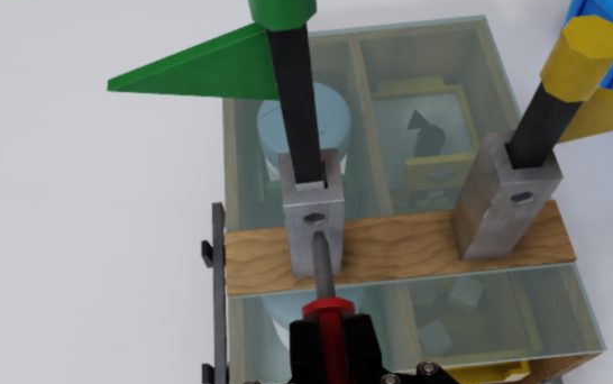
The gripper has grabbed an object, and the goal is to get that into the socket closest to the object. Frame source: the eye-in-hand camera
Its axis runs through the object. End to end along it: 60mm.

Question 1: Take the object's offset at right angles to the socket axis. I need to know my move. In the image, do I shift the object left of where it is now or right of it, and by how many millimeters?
Left of it, 0.7 mm
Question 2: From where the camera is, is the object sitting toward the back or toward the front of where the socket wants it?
back
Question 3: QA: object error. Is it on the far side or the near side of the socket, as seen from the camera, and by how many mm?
Far side, 4.1 mm
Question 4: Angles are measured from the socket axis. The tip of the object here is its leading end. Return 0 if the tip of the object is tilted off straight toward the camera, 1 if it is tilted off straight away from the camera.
1
